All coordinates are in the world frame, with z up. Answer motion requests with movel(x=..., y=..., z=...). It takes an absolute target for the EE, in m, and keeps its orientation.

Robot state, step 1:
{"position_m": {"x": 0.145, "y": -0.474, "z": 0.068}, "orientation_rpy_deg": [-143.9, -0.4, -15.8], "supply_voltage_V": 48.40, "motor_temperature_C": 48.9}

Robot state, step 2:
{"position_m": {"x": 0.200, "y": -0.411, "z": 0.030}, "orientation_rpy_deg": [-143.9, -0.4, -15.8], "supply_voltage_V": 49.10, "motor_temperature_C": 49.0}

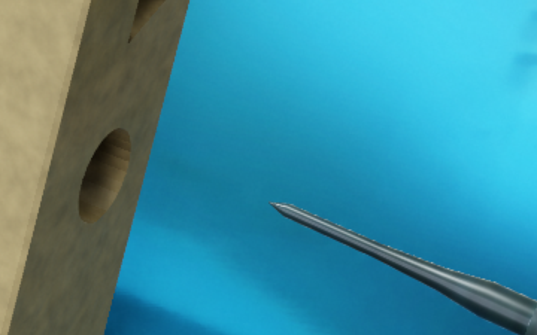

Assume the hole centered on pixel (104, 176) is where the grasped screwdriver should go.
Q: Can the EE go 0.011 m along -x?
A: movel(x=0.189, y=-0.411, z=0.030)

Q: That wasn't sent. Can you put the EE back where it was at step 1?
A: movel(x=0.145, y=-0.474, z=0.068)
